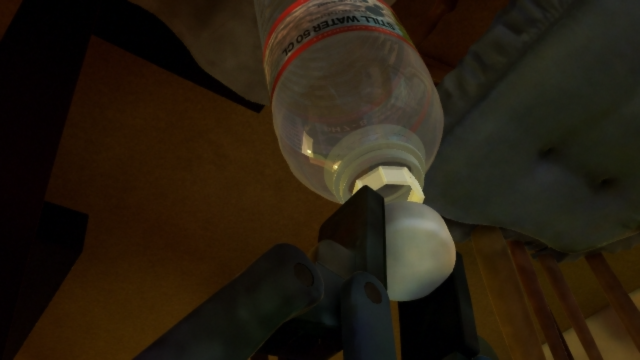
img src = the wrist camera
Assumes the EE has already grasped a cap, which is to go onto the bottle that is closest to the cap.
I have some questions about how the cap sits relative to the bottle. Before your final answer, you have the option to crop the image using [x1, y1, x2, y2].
[270, 110, 490, 330]
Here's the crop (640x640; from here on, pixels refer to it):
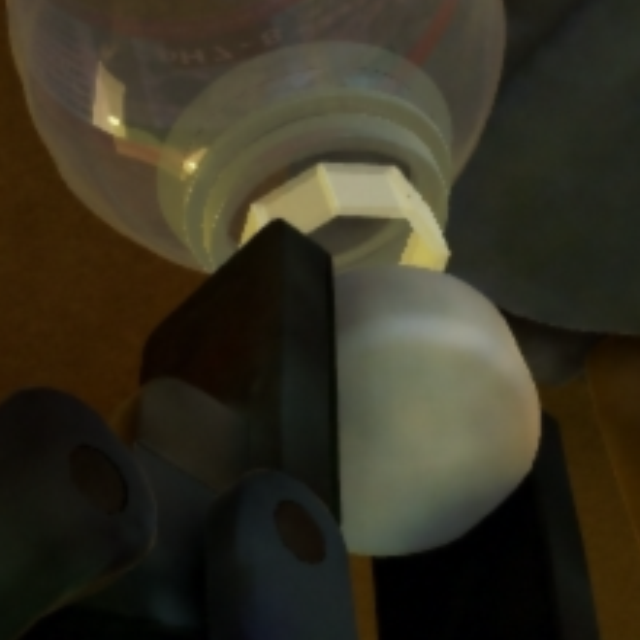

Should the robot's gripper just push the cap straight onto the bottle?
Not yet. Tilt the cap's rear end 15 deg to the far side, pivoting on its leading end. Move the cap 4 mm to the far side. Then guide it straight on.
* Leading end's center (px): (379, 385)
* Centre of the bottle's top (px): (348, 280)
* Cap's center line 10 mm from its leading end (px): (399, 443)
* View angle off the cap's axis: 35 deg
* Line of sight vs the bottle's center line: 47 deg
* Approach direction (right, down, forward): [-0.16, -0.65, 0.74]
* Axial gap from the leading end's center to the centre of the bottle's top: 19 mm
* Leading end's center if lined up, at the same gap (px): (395, 407)
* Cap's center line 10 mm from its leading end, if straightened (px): (406, 462)
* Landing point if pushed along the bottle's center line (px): (332, 258)
